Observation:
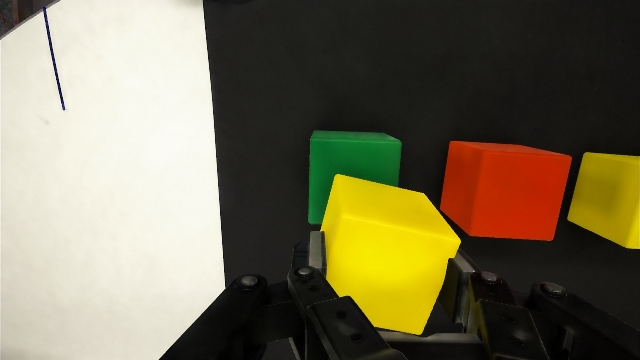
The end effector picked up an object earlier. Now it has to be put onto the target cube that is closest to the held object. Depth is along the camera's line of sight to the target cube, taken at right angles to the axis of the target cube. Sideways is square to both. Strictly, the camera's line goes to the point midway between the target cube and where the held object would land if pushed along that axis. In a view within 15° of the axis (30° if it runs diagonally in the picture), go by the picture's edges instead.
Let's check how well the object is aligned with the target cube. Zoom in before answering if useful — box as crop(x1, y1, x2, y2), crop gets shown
crop(180, 70, 470, 360)
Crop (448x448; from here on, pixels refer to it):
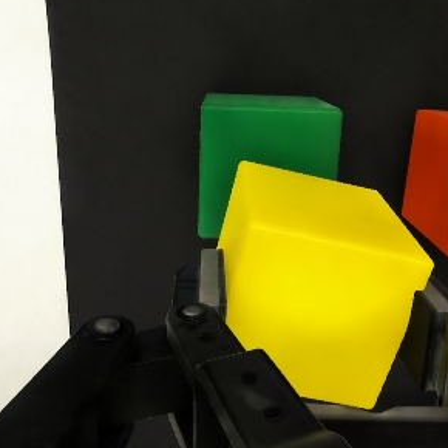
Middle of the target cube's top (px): [268, 176]
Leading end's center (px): [290, 237]
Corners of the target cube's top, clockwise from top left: [201, 104], [344, 109], [332, 244], [197, 239]
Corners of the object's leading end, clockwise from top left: [239, 158], [379, 189], [335, 309], [207, 283]
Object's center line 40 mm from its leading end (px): [310, 303]
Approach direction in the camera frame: [0.00, -0.23, 0.97]
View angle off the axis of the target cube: 15 degrees
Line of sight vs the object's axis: 28 degrees
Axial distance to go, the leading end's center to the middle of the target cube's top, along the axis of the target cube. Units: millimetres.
Can't tell exactly from nearly end-on: probably 0 to 14 mm. A side view would settle it.
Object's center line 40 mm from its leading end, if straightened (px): [309, 288]
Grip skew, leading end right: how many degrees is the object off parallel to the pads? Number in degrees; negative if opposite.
0
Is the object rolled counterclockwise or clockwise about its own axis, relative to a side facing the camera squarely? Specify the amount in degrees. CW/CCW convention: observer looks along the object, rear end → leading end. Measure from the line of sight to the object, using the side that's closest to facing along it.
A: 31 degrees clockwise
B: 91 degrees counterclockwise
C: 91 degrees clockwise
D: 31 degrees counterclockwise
A
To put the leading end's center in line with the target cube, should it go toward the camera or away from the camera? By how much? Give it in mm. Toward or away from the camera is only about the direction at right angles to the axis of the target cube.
Toward, 22.4 mm
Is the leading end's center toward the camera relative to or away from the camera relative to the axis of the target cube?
Away
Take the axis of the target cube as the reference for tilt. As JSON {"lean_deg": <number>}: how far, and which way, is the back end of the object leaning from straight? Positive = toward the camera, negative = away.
{"lean_deg": -6}
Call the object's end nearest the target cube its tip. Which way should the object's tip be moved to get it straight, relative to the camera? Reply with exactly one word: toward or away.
away
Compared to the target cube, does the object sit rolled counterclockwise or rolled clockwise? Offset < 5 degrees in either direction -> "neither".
Clockwise
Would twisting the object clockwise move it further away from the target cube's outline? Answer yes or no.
Yes
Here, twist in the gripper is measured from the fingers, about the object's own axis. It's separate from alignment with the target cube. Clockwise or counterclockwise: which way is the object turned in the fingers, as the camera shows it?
clockwise
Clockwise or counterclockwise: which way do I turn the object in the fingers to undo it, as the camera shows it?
counterclockwise
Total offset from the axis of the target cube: 22.4 mm
